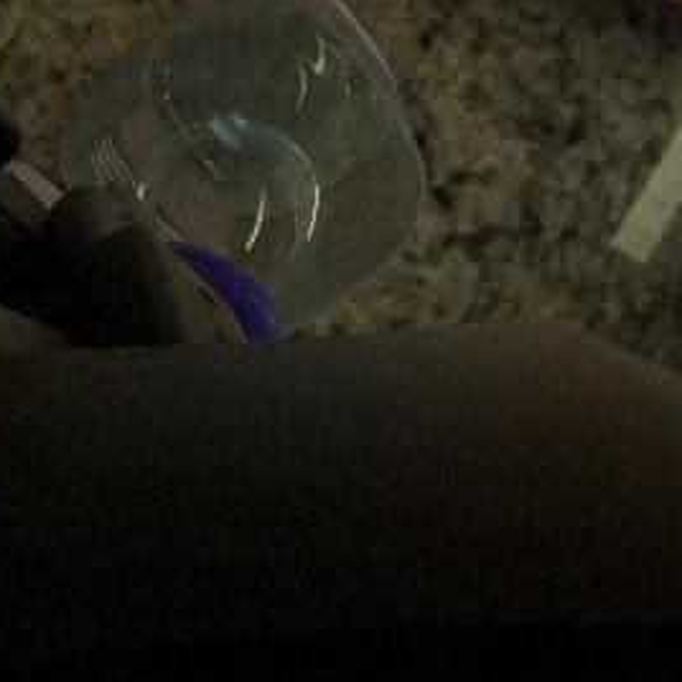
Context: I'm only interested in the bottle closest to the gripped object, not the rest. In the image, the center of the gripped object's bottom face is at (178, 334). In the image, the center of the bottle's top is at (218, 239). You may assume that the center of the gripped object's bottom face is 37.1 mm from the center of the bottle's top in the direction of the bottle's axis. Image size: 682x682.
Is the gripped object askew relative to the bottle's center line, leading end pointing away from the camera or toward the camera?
toward
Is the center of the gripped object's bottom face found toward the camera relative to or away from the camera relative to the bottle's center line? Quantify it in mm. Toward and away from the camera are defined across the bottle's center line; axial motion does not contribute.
away, 3.6 mm
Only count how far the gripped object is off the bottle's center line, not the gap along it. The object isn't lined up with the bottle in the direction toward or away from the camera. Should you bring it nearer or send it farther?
Nearer
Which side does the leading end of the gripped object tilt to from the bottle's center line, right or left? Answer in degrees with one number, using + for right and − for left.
4
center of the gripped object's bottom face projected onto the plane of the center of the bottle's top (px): (206, 258)
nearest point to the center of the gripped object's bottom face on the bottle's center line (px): (192, 312)
